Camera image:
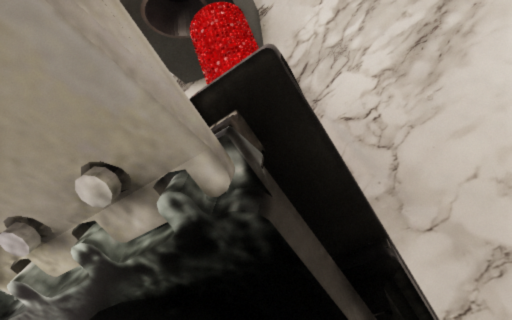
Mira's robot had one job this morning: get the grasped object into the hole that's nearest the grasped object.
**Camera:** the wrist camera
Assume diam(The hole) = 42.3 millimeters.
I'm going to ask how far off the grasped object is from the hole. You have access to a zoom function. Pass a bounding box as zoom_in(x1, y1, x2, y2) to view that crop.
zoom_in(140, 0, 390, 250)
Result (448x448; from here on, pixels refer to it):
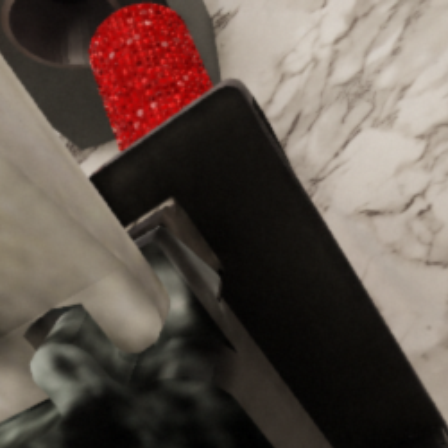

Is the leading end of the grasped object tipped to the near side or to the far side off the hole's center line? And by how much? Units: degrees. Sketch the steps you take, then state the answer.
Leading end at (137, 44)
20 mm back along its center line: (153, 84)
If it were straight, that would be at (142, 89)
The difference has a component of 3.2 px to the near side
At about 1.7 px/mm, that's 3.2 / 1.7 = 1.9 mm
Its back end leans asin(1.9 / 20) = 5° that way, so its leading end points to the far side
=> 5° to the far side

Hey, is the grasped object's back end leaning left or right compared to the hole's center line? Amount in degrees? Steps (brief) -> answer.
Leading end at (137, 44)
20 mm back along its center line: (153, 84)
If it were straight, that would be at (142, 89)
The difference has a component of 11.3 px right
At about 2.7 px/mm, that's 11.3 / 2.7 = 4.2 mm
Its back end leans asin(4.2 / 20) = 12° that way, so its leading end points left
=> 12° right

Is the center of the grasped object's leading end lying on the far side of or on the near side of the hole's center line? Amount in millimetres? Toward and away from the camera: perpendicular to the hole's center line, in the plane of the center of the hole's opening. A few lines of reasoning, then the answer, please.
Leading end at (137, 44), hole at (66, 28)
Gap along the axis ≈ 11.9 mm
Pushed straight in, it lands at (134, 18)
Its miss has a component of 10.3 px to the near side
Scale that way ≈ 1.95 px/mm
Offset = 10.3 / 1.95 = 5.3 mm
=> 5.3 mm to the near side
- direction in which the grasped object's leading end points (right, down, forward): [-0.34, -0.90, 0.29]
